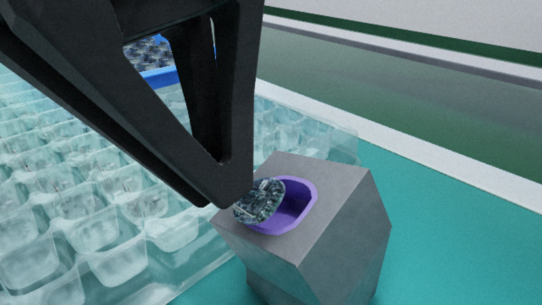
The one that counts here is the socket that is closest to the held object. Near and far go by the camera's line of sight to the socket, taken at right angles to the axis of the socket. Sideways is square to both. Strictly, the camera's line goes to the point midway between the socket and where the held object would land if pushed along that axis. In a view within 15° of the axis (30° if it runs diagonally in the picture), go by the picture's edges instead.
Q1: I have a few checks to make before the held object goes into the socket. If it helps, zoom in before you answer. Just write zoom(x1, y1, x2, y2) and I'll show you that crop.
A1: zoom(170, 130, 340, 300)
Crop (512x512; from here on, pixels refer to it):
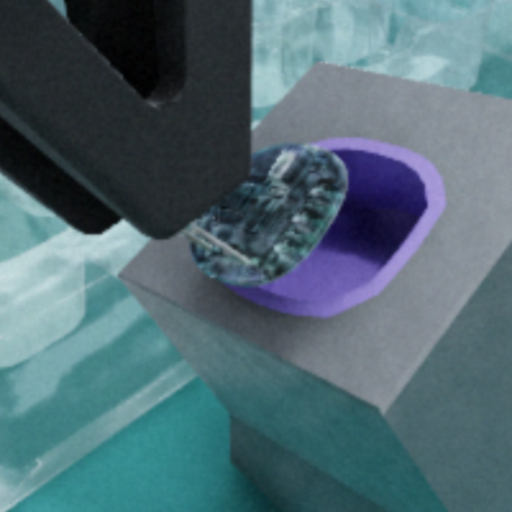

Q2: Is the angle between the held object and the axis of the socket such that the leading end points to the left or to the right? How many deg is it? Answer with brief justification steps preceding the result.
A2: Leading end at (269, 213)
10 mm back along its center line: (220, 165)
If it were straight, that would be at (232, 158)
The difference has a component of 14.5 px to the left
At about 8.25 px/mm, that's 14.5 / 8.25 = 1.8 mm
Its back end leans asin(1.8 / 10) = 10° that way, so its leading end points to the right
=> 10 degrees right

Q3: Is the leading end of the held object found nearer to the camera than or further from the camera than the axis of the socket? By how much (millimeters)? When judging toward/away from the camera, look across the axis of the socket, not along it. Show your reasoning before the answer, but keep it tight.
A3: Leading end at (269, 213), socket at (324, 219)
Gap along the axis ≈ 8.1 mm
Pushed straight in, it lands at (296, 254)
Its miss has a component of 14.4 px nearer to the camera
Scale that way ≈ 4.84 px/mm
Offset = 14.4 / 4.84 = 3.0 mm
=> 3.0 mm nearer

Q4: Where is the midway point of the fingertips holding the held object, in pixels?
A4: (168, 206)

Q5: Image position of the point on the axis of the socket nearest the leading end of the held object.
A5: (298, 177)
